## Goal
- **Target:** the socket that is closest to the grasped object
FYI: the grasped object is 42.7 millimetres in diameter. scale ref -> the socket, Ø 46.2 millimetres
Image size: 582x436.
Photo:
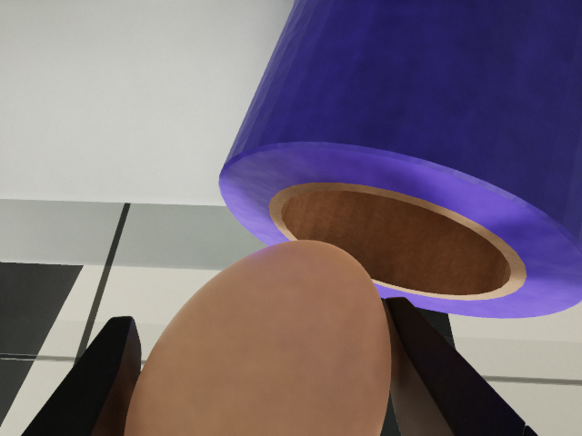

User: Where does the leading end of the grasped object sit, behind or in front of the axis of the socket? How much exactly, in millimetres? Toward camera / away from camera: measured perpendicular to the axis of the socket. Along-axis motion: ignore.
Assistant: Behind, 2 mm
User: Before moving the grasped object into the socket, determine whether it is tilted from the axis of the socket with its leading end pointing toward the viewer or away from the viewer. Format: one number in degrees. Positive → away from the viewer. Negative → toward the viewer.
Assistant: +8
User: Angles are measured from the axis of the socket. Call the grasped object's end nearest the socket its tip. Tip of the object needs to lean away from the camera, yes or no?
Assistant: No
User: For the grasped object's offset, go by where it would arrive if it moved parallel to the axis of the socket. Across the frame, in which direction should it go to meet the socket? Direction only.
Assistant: right
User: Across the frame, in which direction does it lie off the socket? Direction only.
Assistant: left
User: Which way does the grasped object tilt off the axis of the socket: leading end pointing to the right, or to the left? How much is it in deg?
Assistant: Right, 8 degrees
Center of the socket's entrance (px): (389, 248)
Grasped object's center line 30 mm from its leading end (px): (267, 386)
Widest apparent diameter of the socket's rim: 237 px
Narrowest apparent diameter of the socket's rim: 83 px
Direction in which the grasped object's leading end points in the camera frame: [0.45, -0.77, 0.45]
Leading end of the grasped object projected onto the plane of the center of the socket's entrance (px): (342, 237)
